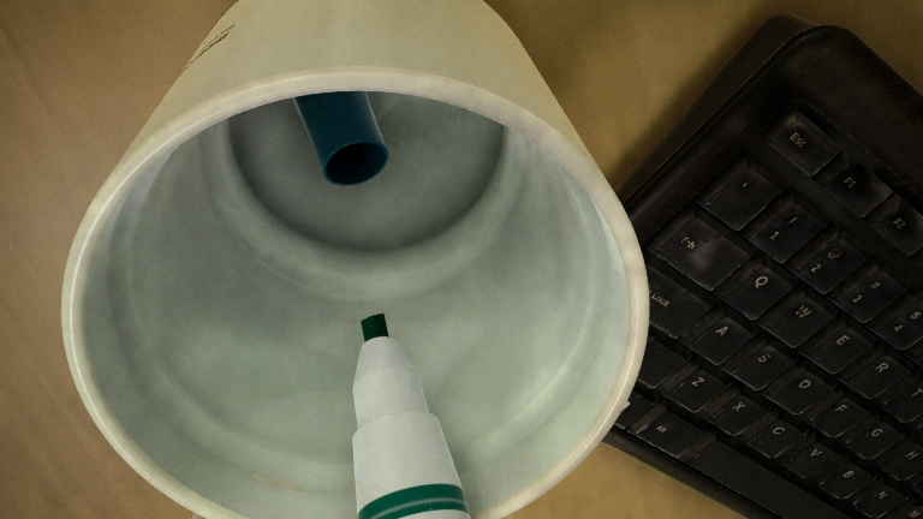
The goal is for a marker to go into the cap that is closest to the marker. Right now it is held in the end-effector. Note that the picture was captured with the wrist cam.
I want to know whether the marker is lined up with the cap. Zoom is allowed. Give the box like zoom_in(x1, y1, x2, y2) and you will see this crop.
zoom_in(150, 69, 600, 519)
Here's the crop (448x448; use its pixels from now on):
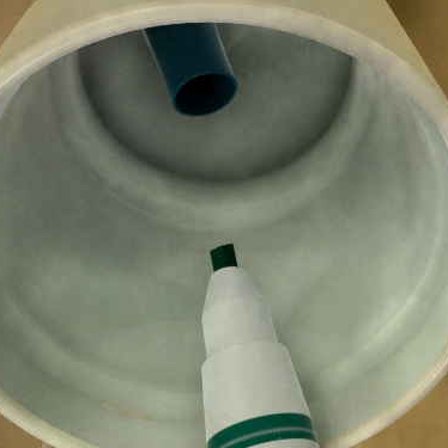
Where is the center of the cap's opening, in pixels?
[205, 94]
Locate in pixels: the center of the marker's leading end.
[222, 242]
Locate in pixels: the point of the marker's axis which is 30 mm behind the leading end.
[253, 390]
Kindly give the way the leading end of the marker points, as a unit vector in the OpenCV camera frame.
[-0.23, -0.80, 0.55]
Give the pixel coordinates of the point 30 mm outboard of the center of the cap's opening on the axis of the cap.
[249, 210]
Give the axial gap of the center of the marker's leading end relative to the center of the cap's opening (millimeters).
34.6 mm
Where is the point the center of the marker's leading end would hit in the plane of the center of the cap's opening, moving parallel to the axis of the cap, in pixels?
[173, 106]
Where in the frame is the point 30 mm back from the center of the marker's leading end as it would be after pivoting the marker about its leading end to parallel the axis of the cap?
[274, 388]
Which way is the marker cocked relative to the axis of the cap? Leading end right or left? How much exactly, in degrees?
right, 7°
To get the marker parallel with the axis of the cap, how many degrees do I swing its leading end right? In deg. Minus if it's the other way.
-7
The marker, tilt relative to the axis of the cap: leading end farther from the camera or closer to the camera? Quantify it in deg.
farther, 4°
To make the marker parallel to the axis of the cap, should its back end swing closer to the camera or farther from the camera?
farther
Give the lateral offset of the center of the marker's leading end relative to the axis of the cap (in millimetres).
7.1 mm
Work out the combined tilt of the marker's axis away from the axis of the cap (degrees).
8°
